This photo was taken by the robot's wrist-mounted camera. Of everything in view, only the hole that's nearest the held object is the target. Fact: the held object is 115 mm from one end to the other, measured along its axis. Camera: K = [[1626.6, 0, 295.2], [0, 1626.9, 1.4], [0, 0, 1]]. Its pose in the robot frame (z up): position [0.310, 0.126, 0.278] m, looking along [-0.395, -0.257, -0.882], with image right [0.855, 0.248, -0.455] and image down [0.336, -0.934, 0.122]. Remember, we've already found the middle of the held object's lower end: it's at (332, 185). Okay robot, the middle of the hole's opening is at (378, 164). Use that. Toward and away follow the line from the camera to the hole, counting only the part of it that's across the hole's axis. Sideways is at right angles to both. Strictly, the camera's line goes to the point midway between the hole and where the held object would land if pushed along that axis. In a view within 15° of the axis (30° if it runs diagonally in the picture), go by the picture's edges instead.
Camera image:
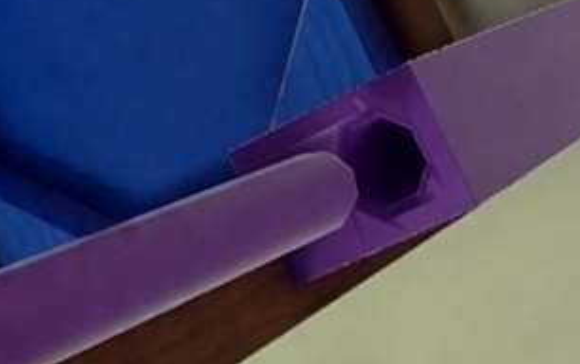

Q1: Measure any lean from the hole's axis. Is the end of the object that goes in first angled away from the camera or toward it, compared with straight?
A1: toward
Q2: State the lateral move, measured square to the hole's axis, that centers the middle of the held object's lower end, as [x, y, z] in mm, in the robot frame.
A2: [-0.1, -0.6, 0.0]
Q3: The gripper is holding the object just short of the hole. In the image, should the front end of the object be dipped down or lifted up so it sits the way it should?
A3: up
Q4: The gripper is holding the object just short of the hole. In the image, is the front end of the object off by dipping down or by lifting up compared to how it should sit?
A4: down
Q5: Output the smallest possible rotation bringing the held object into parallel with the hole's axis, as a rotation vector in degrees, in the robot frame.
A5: [0, 3, 0]
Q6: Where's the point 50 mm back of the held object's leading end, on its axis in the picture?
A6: (75, 295)
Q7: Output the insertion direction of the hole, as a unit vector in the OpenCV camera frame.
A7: [0.45, -0.12, 0.88]
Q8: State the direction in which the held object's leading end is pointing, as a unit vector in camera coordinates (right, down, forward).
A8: [0.50, -0.11, 0.86]
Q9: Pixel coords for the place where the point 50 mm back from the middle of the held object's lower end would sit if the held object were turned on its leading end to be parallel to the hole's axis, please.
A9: (96, 305)
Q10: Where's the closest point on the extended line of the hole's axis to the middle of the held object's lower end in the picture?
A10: (330, 189)
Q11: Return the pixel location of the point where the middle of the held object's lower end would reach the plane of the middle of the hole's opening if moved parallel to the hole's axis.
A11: (380, 160)
